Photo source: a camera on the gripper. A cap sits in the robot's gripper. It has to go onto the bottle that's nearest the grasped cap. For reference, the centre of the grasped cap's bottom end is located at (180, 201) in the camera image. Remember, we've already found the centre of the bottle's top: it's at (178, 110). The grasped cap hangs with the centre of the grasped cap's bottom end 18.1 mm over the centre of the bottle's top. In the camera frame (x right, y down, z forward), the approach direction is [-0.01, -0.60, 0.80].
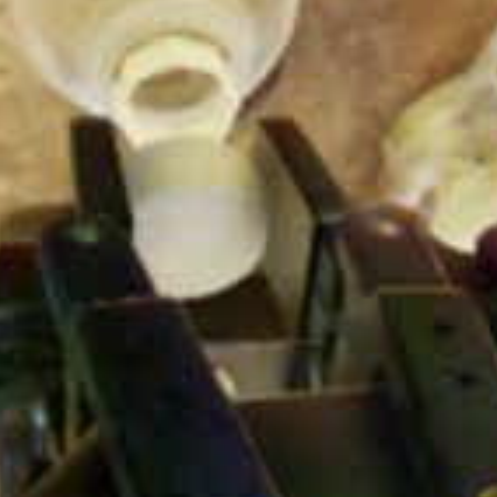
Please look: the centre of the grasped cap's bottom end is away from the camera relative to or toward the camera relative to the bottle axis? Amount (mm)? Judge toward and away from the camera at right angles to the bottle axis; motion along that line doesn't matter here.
5.6 mm away

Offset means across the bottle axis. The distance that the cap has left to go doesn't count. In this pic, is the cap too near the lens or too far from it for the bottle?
Too far

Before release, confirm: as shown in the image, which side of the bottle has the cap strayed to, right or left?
Left

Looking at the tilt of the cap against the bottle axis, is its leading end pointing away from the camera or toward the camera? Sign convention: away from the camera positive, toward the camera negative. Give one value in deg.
1

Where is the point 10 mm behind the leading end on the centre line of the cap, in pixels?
(188, 240)

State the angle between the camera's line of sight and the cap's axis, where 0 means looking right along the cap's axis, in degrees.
40

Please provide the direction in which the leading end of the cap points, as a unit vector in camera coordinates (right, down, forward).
[-0.02, -0.58, 0.82]

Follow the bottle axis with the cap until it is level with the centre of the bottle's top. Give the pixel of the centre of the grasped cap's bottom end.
(169, 136)

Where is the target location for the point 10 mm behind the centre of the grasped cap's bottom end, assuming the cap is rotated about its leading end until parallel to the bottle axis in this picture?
(187, 241)

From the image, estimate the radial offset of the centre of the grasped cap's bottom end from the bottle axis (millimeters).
6.1
